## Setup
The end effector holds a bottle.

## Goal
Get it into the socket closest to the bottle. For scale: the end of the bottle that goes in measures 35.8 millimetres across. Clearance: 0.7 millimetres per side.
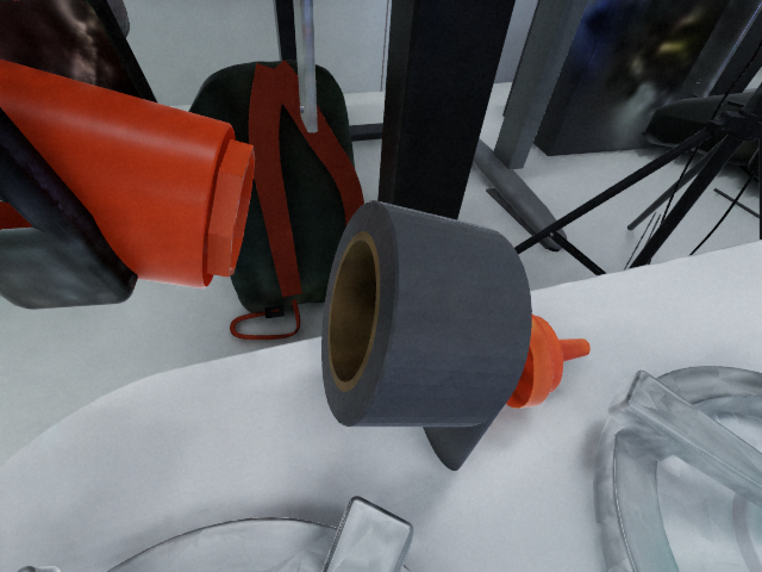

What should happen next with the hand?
Swing the bottle's tail end 2° toward the bottom of the picture and 5° to the near side, pivoting on its leading end. Shift the bottle 18.7 mm toward the bottom of the picture and 5.2 mm to the far side. Then push it straight in.
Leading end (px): (242, 214)
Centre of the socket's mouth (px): (349, 309)
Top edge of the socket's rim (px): (360, 239)
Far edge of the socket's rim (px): (332, 301)
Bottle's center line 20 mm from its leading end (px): (141, 191)
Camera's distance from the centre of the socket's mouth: 10.0 cm
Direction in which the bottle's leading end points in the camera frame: [0.94, 0.18, 0.29]
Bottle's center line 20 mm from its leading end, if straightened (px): (138, 193)
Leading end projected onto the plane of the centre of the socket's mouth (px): (366, 238)
